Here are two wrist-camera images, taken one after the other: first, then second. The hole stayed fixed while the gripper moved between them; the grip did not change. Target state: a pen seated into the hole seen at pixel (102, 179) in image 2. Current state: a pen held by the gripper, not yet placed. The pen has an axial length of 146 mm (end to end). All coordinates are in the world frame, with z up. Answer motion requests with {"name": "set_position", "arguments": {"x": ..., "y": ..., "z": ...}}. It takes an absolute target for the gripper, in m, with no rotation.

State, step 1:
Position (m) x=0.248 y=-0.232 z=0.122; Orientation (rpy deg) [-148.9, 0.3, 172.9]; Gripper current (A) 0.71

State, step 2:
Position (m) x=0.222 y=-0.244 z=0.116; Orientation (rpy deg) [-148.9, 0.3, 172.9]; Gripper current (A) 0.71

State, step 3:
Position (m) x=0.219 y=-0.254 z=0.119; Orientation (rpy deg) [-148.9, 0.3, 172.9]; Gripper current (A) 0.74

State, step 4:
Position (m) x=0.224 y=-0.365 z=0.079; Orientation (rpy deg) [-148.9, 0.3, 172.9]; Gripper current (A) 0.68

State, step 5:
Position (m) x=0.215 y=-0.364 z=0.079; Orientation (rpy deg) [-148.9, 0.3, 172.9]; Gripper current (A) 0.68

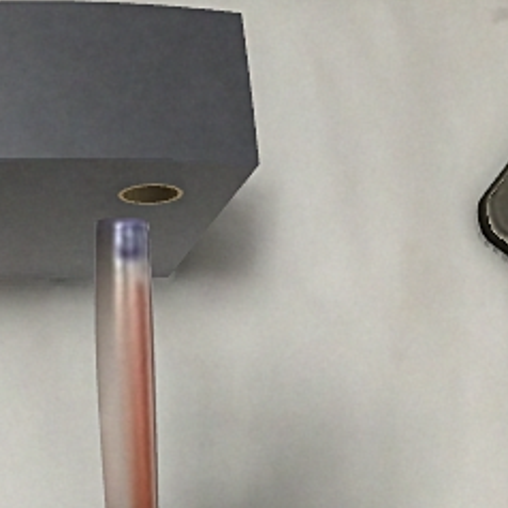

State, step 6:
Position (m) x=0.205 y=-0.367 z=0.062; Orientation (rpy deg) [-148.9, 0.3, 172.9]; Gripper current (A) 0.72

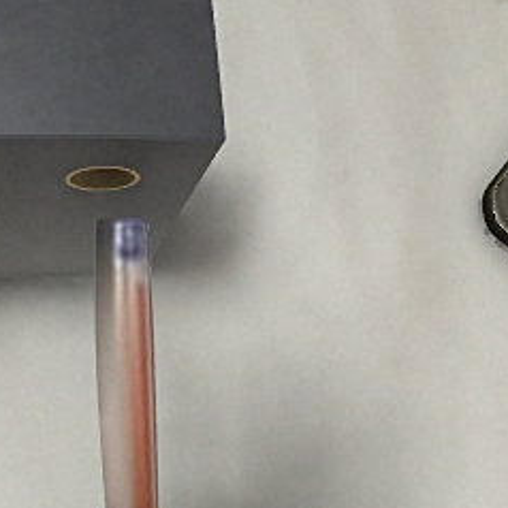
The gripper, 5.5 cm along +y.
{"name": "set_position", "arguments": {"x": 0.205, "y": -0.312, "z": 0.062}}
